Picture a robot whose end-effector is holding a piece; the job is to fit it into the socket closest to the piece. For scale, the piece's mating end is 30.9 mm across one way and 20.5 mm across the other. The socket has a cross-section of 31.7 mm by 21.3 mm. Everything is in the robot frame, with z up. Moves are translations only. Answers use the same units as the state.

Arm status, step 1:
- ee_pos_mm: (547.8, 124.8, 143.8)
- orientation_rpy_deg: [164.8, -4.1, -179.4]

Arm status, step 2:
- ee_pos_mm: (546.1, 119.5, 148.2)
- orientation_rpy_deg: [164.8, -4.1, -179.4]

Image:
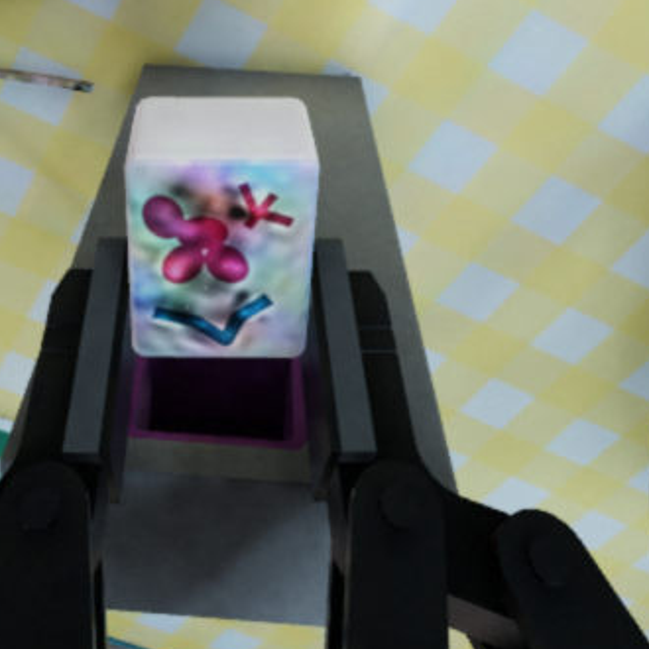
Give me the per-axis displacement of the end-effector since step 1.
(-1.7, -5.3, 4.4)
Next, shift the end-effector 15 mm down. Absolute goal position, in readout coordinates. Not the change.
(546.1, 119.5, 133.2)
